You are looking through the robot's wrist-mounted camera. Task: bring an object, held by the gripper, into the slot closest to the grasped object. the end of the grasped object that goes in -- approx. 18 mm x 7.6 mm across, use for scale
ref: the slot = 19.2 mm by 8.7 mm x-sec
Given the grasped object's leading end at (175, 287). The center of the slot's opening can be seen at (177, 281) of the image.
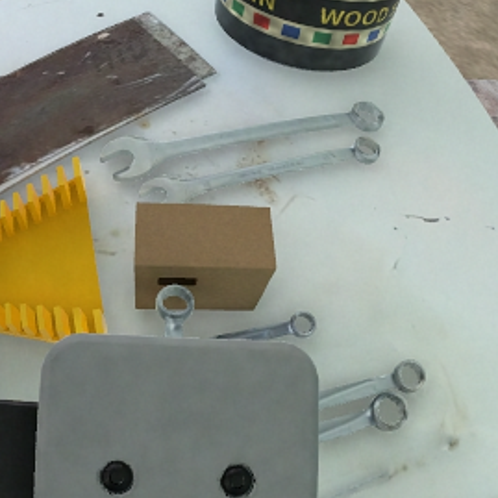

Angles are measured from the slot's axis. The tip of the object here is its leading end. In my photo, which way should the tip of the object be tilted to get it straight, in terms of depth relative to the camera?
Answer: Toward the camera
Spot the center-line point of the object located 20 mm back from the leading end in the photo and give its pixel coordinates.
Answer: (173, 324)
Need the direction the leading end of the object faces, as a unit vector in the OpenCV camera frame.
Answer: [0.03, -0.86, 0.51]
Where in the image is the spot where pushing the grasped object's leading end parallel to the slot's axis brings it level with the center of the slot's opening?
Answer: (175, 281)
